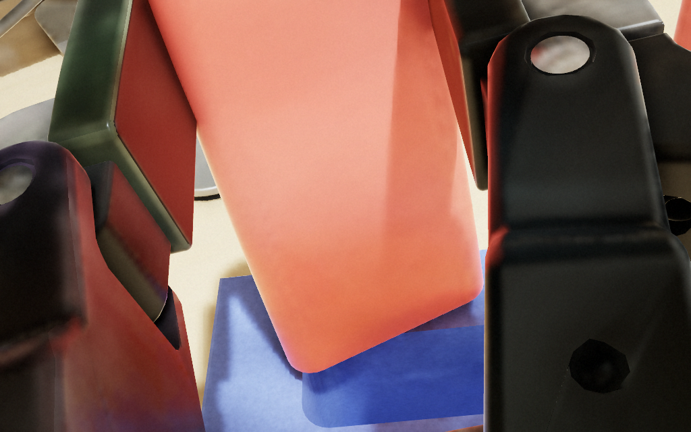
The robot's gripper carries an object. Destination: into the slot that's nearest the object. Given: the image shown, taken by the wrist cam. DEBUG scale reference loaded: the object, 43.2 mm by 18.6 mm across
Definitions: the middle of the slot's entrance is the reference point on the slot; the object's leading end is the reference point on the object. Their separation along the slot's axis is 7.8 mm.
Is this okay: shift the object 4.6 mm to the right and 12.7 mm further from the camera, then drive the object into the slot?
No. That move goes the wrong way. Tilt the object's top 4° to the right, pivoting on its bottom. Twist it 21° clockwise, as seen from its top. Shift the object 4.6 mm to the right and 12.7 mm nearer to the camera. Then guide it straight in.

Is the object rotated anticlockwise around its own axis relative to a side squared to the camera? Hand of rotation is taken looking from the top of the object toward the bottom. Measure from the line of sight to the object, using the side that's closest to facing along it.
Yes

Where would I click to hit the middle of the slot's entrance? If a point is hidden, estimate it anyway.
x=413, y=373

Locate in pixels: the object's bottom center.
x=379, y=304

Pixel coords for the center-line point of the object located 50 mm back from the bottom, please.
x=324, y=115

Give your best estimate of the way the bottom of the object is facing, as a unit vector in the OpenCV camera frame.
[0.21, 0.69, 0.70]

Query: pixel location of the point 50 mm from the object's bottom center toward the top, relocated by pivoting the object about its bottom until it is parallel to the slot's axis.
x=344, y=108

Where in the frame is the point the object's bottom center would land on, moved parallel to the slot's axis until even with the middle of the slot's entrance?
x=383, y=327
